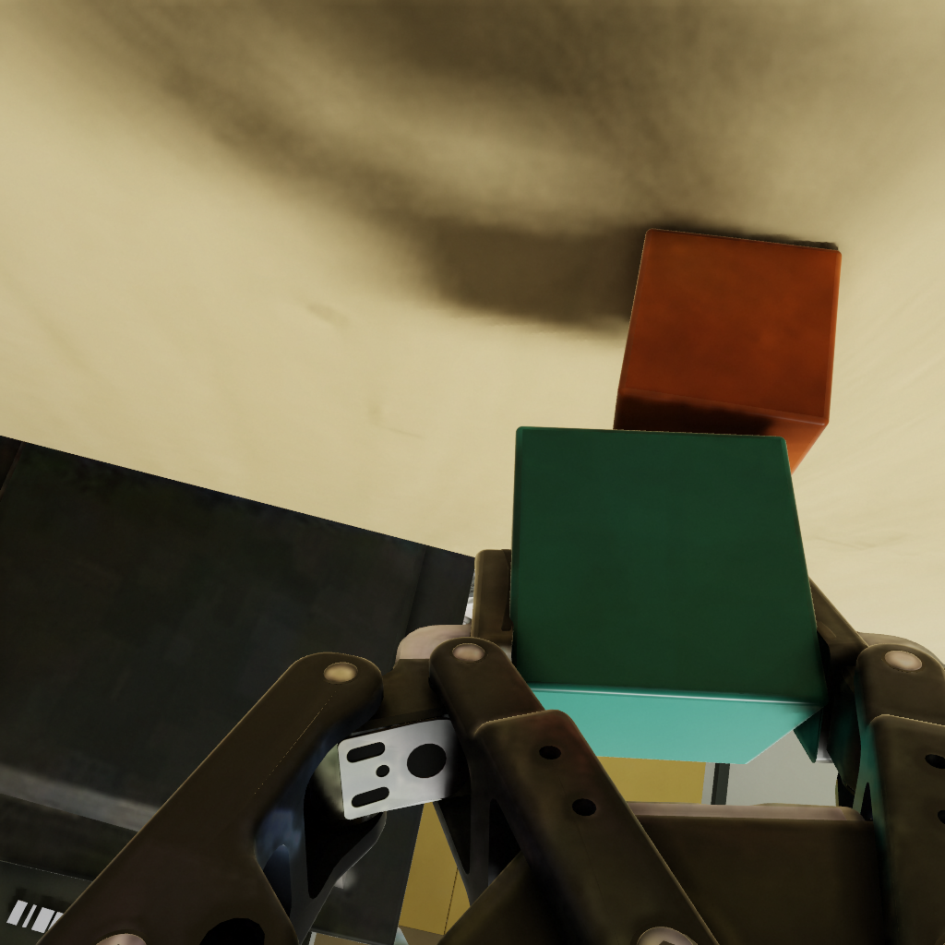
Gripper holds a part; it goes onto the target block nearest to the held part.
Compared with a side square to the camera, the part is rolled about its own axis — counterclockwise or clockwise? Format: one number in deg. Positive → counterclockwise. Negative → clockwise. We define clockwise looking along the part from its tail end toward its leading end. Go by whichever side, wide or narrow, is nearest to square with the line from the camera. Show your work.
Across its leading end, its midline runs from [513, 486] to [752, 496]
Square to the camera, that would run from [514, 495] to [756, 486]
So it's rolled about 10° clockwise
Answer: -10
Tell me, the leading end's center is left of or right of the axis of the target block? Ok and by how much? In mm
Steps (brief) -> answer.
Leading end at [631, 491], target block at [705, 448]
Gap along the axis ≈ 10.6 mm
Pushed straight on, it lands at [639, 446]
Its miss has a component of 65.7 px left
Scale that way ≈ 4.82 px/mm
Offset = 65.7 / 4.82 = 13.6 mm
Answer: Left, 13.6 mm
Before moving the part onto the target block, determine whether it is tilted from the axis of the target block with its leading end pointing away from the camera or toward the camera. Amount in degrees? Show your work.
If it were straight, the part would be seen about 70° from end-on
It's seen about 61° from end-on
Its tail end leans 70 - 61 = 9° toward the camera, so its leading end points away from the camera
Answer: Away, 9°
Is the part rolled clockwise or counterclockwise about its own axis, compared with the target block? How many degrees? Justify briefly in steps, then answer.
Across its leading end, its midline runs from [513, 486] to [752, 496]
Matched to the target block, that would run from [513, 489] to [754, 493]
So it's rolled about 3° clockwise
Answer: Clockwise, 3°
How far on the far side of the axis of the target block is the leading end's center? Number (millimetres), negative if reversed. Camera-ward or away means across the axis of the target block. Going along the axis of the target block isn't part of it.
3.6
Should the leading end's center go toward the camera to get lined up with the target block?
Yes
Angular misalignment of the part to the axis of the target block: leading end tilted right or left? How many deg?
Left, 11°
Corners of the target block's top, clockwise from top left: [616, 391], [833, 425], [780, 495], [606, 466]
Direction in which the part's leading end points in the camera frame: [0.06, -0.87, 0.50]
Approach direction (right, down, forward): [0.22, -0.92, 0.33]
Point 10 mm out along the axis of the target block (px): [699, 492]
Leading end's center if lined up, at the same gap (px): [699, 495]
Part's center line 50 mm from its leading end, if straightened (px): [591, 731]
